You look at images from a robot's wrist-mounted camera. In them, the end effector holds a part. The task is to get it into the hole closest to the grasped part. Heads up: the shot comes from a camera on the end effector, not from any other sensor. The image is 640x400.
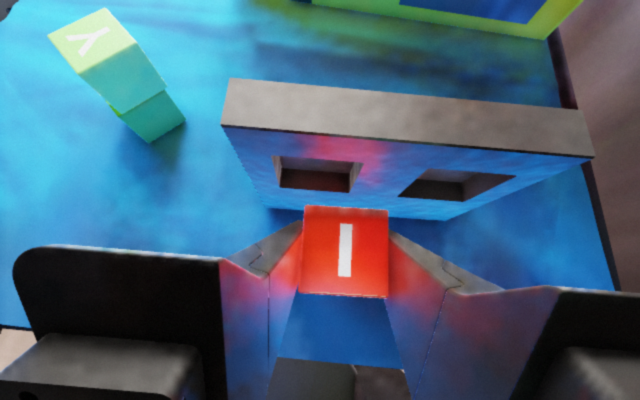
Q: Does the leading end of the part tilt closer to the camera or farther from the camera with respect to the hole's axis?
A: Closer
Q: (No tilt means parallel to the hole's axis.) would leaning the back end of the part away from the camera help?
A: no
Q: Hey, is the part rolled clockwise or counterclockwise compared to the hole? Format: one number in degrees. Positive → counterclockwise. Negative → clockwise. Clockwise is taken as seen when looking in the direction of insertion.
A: 2
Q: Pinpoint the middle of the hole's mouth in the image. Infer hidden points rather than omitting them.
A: (315, 177)
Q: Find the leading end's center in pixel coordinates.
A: (342, 214)
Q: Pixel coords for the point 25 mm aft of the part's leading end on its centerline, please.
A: (339, 277)
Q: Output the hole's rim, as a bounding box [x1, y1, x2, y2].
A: [270, 155, 364, 193]
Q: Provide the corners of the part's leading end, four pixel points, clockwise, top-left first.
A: (304, 204), (389, 209), (371, 221), (307, 217)
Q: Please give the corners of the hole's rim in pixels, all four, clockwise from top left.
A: (270, 155), (364, 162), (349, 193), (279, 187)
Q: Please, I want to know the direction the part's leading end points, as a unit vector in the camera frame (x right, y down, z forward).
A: [0.06, -0.97, 0.23]
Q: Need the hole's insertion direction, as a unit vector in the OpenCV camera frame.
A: [0.06, -0.95, 0.30]
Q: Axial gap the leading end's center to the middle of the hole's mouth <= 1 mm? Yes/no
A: No
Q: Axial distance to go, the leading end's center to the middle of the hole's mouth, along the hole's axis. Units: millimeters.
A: 15.5 mm
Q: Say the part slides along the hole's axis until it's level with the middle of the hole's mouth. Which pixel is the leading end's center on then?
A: (343, 178)
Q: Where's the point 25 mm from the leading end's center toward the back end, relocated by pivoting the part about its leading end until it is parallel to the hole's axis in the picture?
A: (340, 277)
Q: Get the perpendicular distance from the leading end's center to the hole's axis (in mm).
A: 11.9 mm
